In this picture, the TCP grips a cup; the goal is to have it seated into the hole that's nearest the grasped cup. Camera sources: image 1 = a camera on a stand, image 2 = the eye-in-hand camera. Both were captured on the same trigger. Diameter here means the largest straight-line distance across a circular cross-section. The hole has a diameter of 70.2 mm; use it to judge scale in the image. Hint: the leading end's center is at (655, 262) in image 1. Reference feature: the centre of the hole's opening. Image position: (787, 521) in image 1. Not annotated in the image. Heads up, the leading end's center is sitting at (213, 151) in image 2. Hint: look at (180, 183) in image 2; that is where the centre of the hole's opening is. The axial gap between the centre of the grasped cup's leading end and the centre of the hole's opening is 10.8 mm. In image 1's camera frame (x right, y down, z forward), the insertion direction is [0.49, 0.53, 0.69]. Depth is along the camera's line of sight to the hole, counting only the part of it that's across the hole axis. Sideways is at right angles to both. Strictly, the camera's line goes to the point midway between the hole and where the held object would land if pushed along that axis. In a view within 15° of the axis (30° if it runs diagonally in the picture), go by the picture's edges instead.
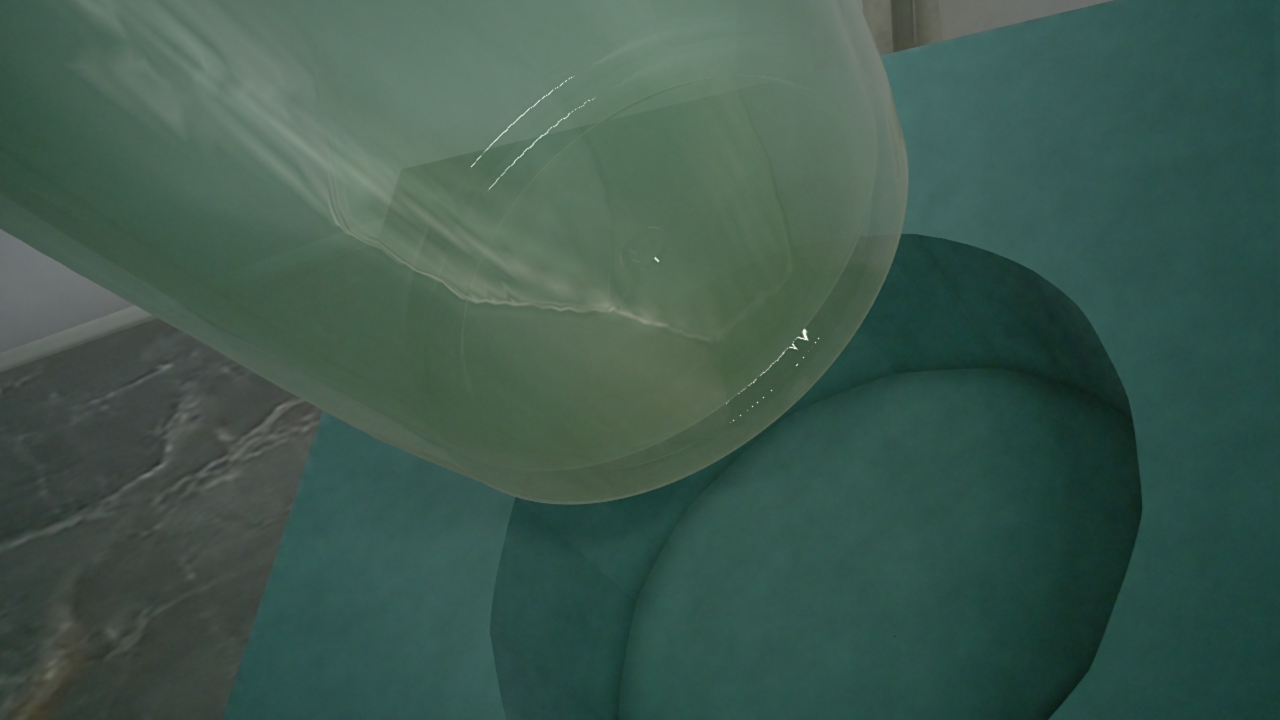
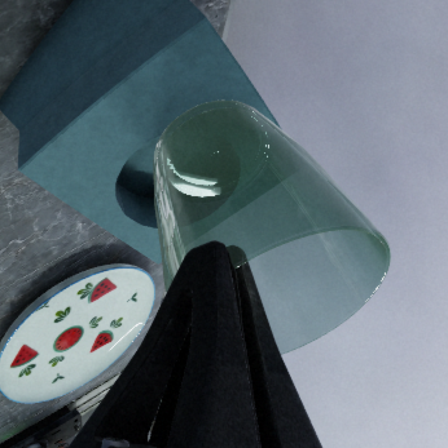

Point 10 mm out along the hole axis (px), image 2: (185, 195)
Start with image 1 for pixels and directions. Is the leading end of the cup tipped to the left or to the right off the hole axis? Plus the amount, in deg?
1° right
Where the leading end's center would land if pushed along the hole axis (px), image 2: (206, 138)
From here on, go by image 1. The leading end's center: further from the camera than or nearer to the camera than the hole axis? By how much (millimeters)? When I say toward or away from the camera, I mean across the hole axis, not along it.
29.9 mm further
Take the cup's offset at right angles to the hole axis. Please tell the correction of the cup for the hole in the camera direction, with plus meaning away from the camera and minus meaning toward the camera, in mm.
-29.9 mm
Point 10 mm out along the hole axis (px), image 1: (742, 472)
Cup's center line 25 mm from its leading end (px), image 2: (229, 184)
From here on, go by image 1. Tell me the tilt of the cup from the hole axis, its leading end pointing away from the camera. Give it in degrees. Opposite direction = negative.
0
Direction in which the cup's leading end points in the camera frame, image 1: [0.51, 0.52, 0.69]
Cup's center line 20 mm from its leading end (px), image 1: (554, 150)
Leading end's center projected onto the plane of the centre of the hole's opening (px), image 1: (702, 317)
